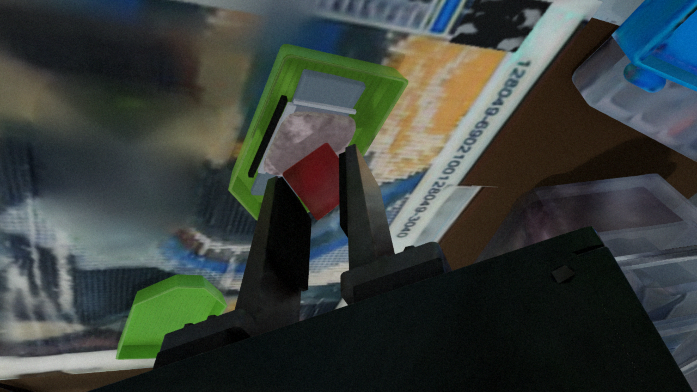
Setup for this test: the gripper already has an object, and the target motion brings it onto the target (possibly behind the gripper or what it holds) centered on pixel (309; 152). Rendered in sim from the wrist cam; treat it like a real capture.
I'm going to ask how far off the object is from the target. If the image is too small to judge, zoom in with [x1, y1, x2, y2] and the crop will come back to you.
[260, 80, 440, 260]
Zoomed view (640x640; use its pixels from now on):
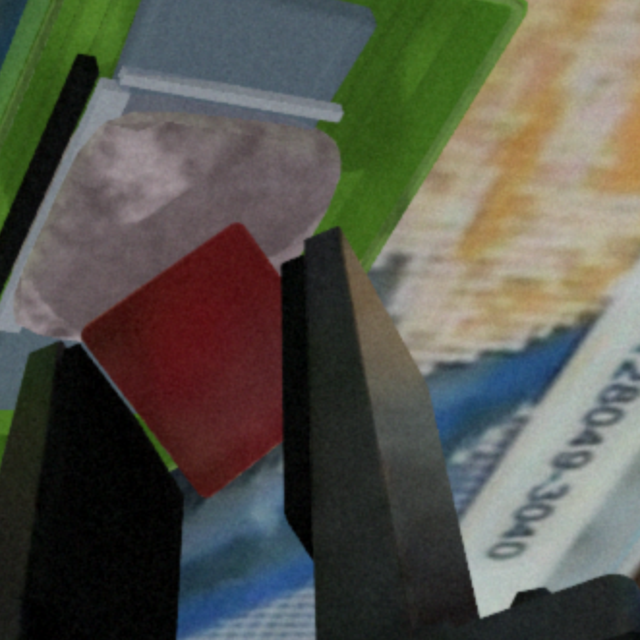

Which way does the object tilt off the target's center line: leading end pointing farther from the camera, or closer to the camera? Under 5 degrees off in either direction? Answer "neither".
farther

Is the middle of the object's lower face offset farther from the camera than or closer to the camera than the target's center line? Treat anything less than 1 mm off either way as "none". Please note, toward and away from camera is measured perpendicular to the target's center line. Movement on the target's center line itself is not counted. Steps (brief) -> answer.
Leading end at x=222, y=360, target at x=178, y=258
Gap along the axis ≈ 12.2 mm
Pushed straight on, it lands at x=202, y=277
Its miss has a component of 23.4 px farther from the camera
Scale that way ≈ 5.8 px/mm
Offset = 23.4 / 5.8 = 4.0 mm
Answer: farther

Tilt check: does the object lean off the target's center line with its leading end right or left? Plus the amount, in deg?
right, 14 degrees
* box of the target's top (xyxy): [13, 135, 351, 363]
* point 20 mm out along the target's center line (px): x=212, y=399
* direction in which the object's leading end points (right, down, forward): [0.10, -0.40, 0.91]
